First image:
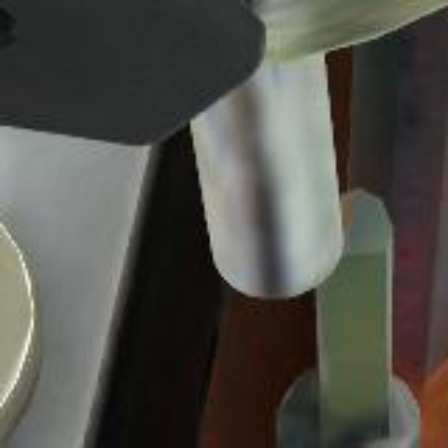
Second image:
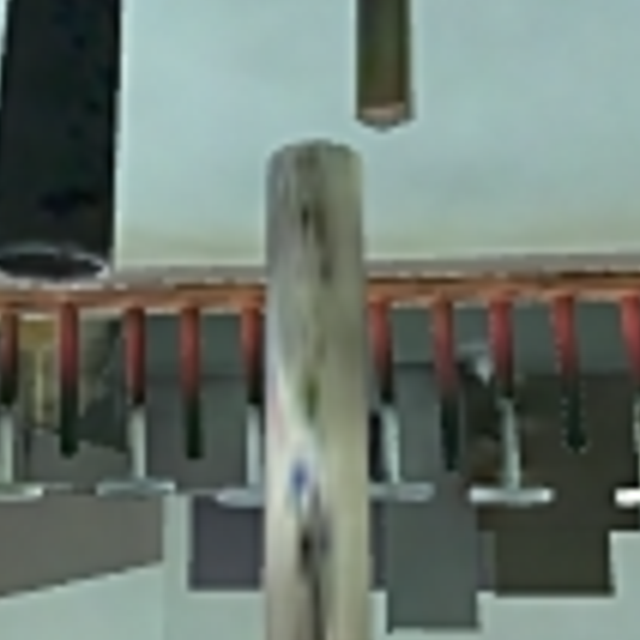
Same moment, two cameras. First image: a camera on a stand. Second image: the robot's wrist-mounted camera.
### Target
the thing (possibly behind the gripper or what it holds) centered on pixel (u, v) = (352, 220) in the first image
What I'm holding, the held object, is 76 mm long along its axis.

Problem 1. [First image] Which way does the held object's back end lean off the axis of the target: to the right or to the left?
Left

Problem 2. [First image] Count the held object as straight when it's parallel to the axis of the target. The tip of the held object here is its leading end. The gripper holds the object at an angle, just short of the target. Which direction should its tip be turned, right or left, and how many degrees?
Left, 5 degrees

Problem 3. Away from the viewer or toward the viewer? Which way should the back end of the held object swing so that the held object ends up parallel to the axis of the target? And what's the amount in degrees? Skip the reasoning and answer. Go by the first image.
0°

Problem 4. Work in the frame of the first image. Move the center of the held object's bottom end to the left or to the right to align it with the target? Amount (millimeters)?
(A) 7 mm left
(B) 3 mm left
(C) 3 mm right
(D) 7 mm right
D

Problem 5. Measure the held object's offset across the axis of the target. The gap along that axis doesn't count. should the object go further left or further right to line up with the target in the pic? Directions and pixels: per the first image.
further right

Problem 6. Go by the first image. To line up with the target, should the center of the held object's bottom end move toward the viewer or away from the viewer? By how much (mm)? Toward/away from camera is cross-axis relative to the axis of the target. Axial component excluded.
Away, 9 mm

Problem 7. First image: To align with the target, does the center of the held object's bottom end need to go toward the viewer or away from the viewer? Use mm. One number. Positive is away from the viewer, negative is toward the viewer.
9

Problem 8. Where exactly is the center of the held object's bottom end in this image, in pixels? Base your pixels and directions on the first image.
(277, 243)

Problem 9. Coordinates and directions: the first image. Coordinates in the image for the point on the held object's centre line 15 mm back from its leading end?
(265, 149)

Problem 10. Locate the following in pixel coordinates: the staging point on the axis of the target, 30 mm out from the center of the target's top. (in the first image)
(362, 32)

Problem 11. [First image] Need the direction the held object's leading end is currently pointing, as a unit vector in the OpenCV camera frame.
[0.01, 0.67, 0.74]

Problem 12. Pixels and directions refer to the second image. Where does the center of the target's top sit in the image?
(384, 120)

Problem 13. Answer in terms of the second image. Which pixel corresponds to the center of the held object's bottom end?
(315, 163)

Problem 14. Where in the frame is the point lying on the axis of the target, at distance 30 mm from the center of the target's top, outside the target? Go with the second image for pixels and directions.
(390, 333)

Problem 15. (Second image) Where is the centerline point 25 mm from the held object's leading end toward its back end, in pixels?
(316, 348)

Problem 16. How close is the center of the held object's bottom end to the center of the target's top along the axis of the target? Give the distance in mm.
8 mm

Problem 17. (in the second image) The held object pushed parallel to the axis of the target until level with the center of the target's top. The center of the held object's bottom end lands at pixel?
(314, 104)

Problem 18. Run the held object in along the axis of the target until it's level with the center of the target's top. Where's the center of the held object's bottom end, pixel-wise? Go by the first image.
(276, 292)

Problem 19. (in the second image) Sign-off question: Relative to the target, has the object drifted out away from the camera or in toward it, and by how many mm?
In toward the camera, 6 mm

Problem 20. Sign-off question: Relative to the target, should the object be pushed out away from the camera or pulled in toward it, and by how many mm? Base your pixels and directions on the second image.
Out away from the camera, 6 mm

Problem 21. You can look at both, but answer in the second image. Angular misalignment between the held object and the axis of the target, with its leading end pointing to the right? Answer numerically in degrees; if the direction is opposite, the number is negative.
0
